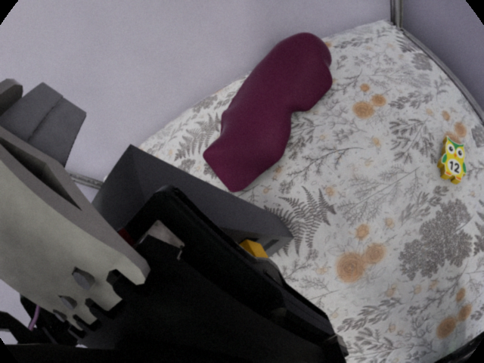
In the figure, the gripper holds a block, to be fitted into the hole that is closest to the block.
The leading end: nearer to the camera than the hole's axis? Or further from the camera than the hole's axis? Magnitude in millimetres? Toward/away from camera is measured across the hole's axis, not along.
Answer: Can't tell exactly from this view: probably between 18.0 mm nearer and 3.0 mm nearer. A closer look or another angle would help.
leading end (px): (242, 249)
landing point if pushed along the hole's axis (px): (240, 245)
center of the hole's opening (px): (241, 247)
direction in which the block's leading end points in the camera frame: [-0.42, -0.64, 0.64]
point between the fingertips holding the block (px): (249, 266)
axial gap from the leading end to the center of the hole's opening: 3.8 mm
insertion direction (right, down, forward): [-0.52, -0.69, 0.51]
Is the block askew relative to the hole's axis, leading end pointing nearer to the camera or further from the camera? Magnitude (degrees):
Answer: further, 8.9 degrees
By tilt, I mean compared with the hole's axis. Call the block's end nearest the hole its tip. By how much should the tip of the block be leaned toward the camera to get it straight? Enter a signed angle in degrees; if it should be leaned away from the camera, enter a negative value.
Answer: 8.9°
